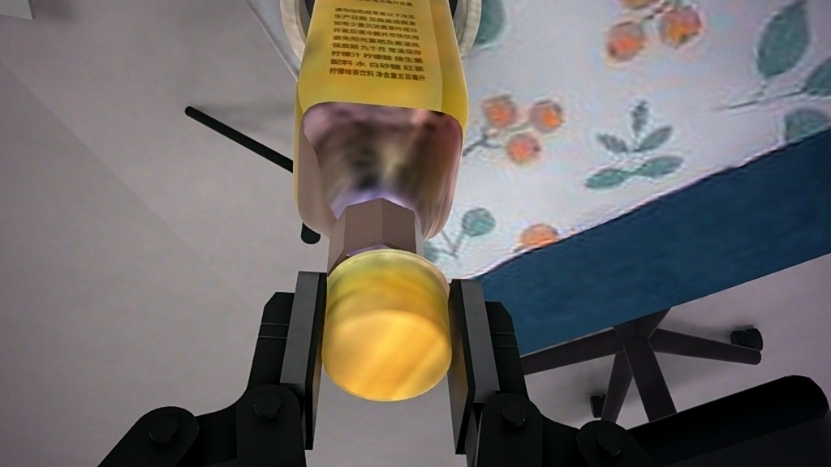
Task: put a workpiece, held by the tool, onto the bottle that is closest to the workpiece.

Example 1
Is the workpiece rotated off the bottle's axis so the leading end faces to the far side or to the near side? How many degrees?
far side, 1 deg
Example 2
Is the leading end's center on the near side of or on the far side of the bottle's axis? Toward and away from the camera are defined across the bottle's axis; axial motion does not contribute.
near side
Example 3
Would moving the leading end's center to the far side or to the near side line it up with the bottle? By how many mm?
far side, 2 mm
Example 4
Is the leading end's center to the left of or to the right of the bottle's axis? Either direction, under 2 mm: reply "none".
right
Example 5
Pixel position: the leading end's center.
(387, 297)
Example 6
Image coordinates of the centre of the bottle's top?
(376, 278)
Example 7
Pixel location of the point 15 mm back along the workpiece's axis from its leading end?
(387, 339)
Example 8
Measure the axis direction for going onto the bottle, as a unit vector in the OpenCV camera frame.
[-0.04, -0.63, 0.77]
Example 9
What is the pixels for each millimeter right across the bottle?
3.7
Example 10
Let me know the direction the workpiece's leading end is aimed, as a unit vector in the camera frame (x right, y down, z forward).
[-0.03, -0.62, 0.79]
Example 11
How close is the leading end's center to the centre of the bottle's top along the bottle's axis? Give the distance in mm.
9 mm
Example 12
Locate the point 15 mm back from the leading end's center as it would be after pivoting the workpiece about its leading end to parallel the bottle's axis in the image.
(387, 340)
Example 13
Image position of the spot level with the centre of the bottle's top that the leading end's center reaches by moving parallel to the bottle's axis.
(386, 272)
